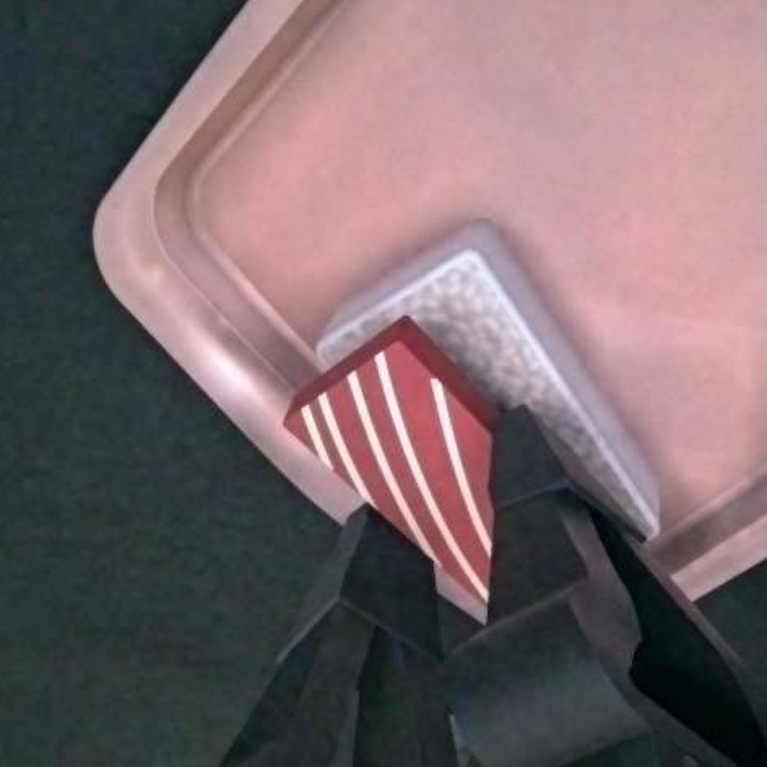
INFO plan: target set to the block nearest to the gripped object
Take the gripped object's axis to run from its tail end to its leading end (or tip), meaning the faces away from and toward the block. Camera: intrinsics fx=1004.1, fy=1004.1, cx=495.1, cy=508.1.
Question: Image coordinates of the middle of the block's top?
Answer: (493, 447)
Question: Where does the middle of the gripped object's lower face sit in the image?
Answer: (483, 487)
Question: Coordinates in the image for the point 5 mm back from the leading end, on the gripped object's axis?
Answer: (481, 504)
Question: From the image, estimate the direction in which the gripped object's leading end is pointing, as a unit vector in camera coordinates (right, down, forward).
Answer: [0.07, -0.62, 0.78]
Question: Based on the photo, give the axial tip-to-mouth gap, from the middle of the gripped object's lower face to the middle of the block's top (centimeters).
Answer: 1.10
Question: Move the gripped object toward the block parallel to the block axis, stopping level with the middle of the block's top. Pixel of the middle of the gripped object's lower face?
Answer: (489, 458)
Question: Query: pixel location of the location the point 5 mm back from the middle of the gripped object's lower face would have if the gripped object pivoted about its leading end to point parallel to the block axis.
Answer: (480, 501)
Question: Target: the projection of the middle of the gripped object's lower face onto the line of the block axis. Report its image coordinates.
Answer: (487, 475)
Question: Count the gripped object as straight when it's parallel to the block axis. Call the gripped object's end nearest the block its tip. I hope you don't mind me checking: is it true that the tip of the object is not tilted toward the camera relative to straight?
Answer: No
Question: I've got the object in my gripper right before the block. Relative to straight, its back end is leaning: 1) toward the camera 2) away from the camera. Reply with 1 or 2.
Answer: 2
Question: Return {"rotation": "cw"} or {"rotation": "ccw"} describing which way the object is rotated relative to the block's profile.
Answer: {"rotation": "ccw"}
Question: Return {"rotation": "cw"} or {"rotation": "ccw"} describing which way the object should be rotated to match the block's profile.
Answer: {"rotation": "cw"}
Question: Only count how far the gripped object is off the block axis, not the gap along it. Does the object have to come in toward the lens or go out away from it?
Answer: in
